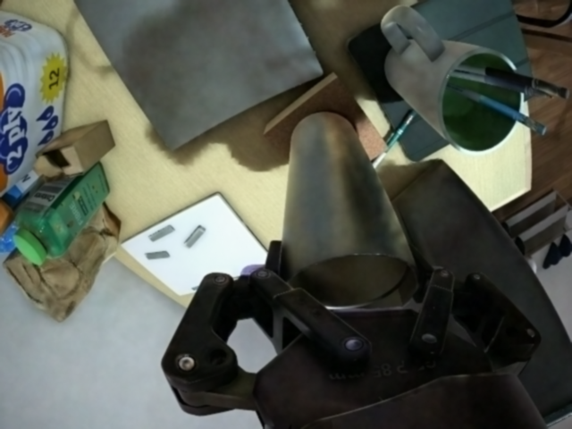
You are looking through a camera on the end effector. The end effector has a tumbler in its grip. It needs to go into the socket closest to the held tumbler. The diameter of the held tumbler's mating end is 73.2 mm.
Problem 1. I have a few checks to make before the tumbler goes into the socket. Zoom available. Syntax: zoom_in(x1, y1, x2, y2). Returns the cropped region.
zoom_in(150, 60, 450, 360)
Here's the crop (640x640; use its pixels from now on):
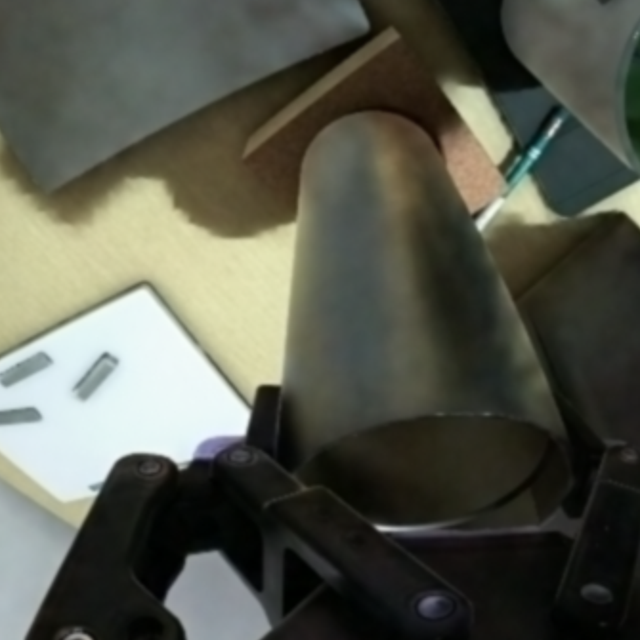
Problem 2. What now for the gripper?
Move the tumbler 0.49 cm to the right and 0.75 cm away from the viewer. Then slide it straight in.
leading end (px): (371, 175)
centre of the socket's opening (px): (379, 169)
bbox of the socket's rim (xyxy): [312, 105, 446, 228]
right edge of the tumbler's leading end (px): (439, 162)
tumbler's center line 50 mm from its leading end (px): (381, 224)
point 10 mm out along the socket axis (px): (381, 177)
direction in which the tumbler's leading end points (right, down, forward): [0.04, -0.66, 0.75]
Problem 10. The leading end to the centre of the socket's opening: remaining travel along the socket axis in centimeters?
Unclear from this far: about 0.00 to 3.20 cm. A closer look would settle it.
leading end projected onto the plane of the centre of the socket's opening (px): (368, 159)
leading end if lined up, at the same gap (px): (383, 186)
